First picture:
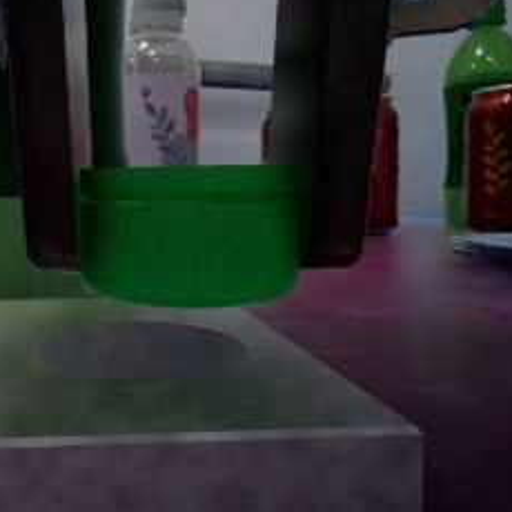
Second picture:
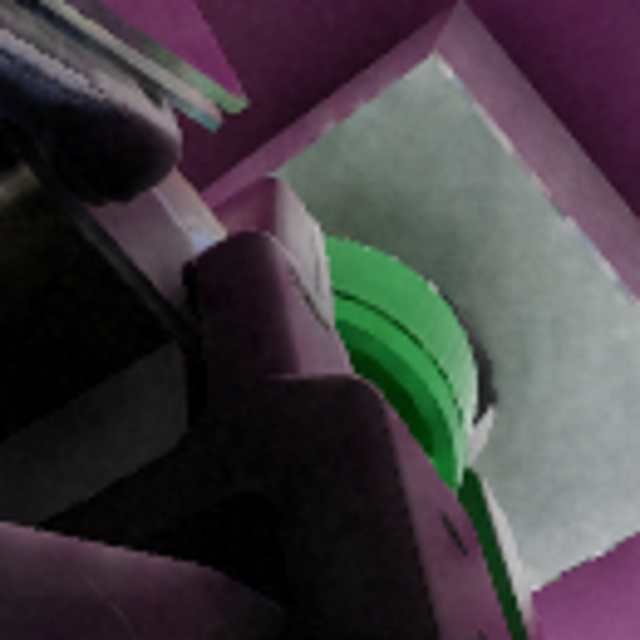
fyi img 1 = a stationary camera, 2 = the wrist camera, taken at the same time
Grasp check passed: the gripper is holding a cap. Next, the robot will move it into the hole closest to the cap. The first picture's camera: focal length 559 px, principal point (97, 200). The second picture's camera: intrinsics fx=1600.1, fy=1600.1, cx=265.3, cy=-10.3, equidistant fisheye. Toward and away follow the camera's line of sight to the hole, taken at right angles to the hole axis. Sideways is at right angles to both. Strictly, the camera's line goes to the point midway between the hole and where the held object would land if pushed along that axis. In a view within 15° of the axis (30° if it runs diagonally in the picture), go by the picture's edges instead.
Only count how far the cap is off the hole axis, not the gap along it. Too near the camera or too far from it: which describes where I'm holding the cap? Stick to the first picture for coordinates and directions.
Too near the camera.
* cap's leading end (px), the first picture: (185, 288)
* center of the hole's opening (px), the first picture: (141, 345)
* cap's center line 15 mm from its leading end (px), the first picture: (184, 178)
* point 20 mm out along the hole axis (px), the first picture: (140, 207)
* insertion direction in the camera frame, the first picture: [0.01, 1.00, 0.02]
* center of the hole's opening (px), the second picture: (347, 386)
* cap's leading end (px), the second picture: (326, 367)
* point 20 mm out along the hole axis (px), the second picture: (298, 492)
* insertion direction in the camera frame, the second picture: [0.27, -0.27, 0.93]
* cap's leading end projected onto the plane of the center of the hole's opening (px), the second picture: (347, 323)
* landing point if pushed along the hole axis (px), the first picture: (185, 354)
